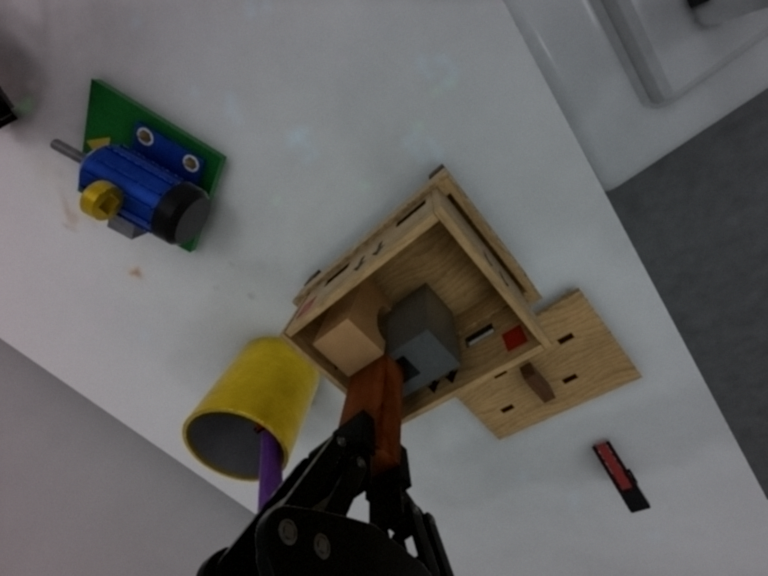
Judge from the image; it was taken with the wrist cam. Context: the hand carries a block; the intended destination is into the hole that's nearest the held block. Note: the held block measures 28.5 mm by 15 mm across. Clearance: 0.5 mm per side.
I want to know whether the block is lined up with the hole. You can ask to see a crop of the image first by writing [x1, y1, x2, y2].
[330, 300, 460, 430]
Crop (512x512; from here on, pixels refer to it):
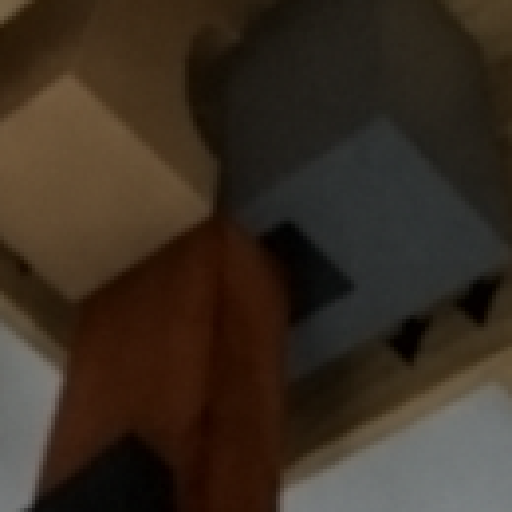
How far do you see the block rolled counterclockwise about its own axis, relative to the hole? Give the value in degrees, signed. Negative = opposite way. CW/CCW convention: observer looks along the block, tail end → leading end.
-1
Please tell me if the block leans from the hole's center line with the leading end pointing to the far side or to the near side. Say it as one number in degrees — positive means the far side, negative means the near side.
1
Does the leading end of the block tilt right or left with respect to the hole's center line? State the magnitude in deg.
Left, 1°
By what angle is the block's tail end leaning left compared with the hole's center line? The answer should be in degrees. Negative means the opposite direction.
-1
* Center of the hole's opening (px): x=247, y=300
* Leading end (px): x=184, y=286
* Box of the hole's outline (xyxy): [137, 217, 359, 376]
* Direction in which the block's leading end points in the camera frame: [0.08, -0.45, 0.89]
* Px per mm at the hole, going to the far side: 5.2
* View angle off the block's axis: 41°
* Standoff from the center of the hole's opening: 1 mm
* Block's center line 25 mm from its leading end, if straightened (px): x=160, y=418
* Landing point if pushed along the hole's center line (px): x=185, y=280
